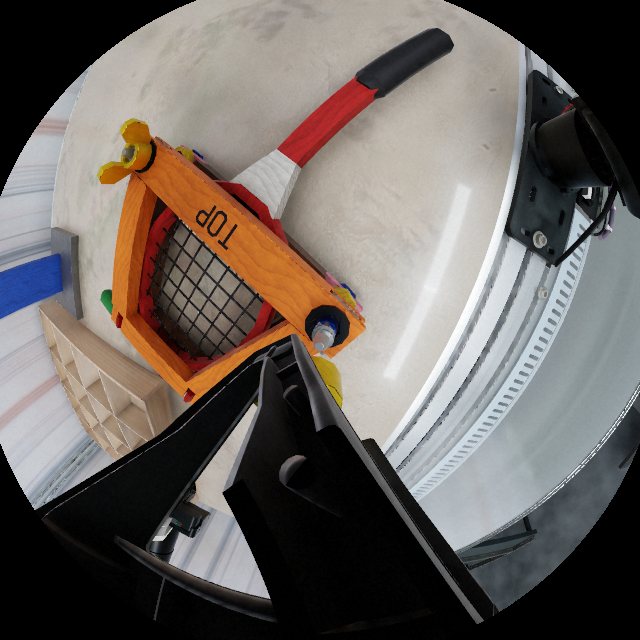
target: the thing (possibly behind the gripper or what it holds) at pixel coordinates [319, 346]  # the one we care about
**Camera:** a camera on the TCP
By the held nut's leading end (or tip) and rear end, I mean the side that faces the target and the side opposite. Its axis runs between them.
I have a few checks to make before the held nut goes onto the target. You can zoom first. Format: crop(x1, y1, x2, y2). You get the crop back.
crop(270, 320, 370, 420)
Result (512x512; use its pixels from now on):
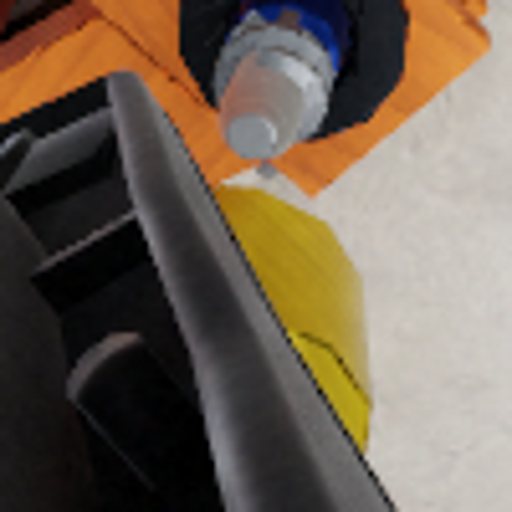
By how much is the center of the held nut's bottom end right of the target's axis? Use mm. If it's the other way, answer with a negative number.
1.8
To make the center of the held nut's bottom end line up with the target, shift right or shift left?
Left
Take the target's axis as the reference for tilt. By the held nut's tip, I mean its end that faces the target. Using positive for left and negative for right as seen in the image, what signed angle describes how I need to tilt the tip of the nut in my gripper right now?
-10°
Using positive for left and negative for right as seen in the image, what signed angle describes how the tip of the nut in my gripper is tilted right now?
10°
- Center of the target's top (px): (251, 137)
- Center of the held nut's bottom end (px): (214, 300)
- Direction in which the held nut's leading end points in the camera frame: [0.02, -0.43, 0.90]
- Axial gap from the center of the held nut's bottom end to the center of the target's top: 26.3 mm
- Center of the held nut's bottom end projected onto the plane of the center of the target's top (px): (271, 141)
